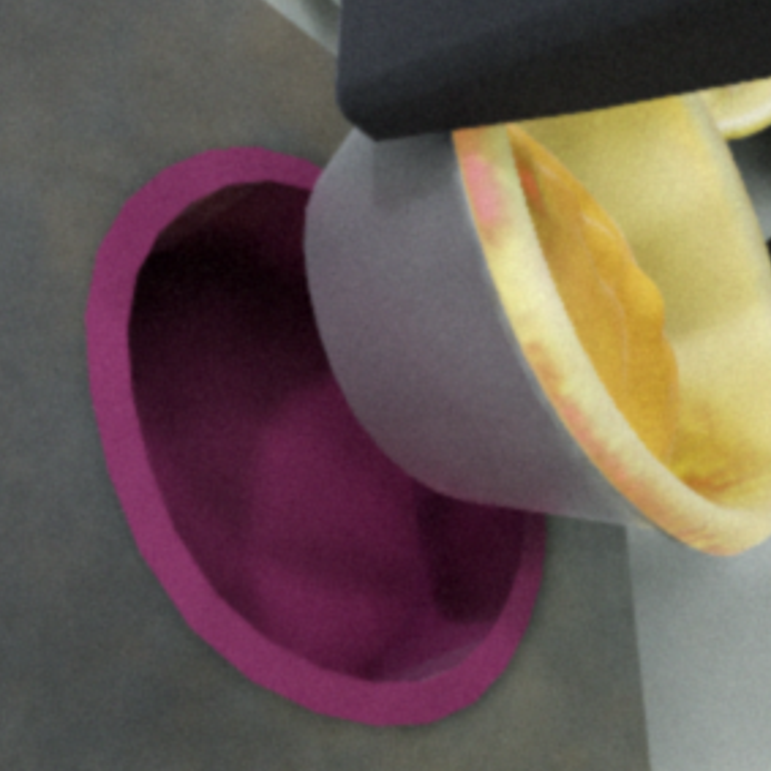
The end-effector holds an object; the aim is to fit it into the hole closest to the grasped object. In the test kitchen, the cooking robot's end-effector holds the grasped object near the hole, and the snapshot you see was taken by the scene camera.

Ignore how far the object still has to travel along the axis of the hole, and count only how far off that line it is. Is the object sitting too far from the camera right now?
Yes

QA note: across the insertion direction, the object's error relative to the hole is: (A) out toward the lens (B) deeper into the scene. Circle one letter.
B

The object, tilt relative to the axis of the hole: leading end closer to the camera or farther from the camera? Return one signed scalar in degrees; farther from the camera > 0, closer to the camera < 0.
-4

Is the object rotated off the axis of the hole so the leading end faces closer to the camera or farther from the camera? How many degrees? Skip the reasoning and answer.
4° closer

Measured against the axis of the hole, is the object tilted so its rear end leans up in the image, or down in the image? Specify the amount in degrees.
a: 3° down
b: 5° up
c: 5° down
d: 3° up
c

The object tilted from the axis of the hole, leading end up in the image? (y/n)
yes
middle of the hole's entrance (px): [358, 419]
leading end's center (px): [418, 326]
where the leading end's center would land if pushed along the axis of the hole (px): [362, 357]
